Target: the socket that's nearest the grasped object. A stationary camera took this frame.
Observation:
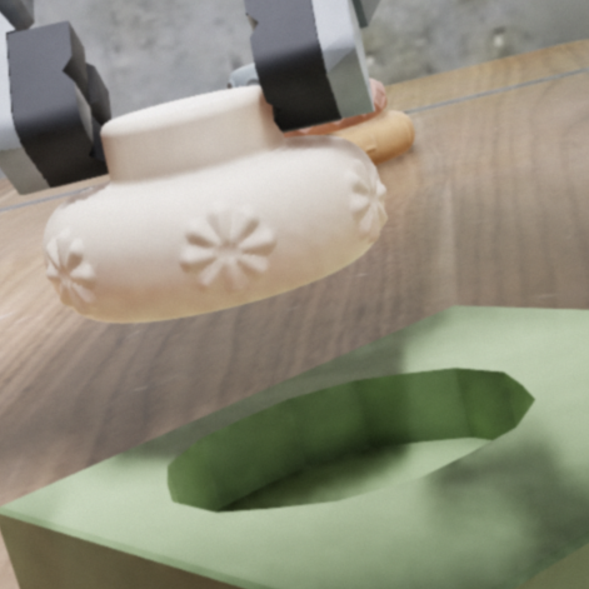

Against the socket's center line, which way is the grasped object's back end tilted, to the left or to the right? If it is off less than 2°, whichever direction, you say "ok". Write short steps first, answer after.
Lower end at (229, 280)
20 mm back along its center line: (195, 151)
If it were straight, that would be at (194, 151)
The difference has a component of 1.7 px to the right
At about 6.74 px/mm, that's 1.7 / 6.74 = 0.3 mm
Its back end leans asin(0.3 / 20) = 1° that way, so its lower end points to the left
Answer: ok

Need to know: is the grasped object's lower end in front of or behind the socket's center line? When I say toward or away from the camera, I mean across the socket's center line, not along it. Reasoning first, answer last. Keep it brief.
Lower end at (229, 280), socket at (346, 433)
Gap along the axis ≈ 21.3 mm
Pushed straight in, it lands at (264, 410)
Its miss has a component of 42.9 px away from the viewer
Scale that way ≈ 1.85 px/mm
Offset = 42.9 / 1.85 = 23.2 mm
Answer: Behind

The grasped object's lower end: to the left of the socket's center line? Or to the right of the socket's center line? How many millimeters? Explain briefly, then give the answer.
Lower end at (229, 280), socket at (346, 433)
Gap along the axis ≈ 21.3 mm
Pushed straight in, it lands at (264, 410)
Its miss has a component of 73.5 px to the left
Scale that way ≈ 6.69 px/mm
Offset = 73.5 / 6.69 = 11.0 mm
Answer: Left, 11.0 mm

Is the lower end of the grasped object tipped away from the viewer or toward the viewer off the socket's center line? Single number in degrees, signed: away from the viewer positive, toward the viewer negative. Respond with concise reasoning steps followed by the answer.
If it were straight, the grasped object would be seen about 80° from end-on
It's seen about 79° from end-on
Its back end leans 80 - 79 = 1° toward the viewer, so its lower end points away from the viewer
Answer: 1
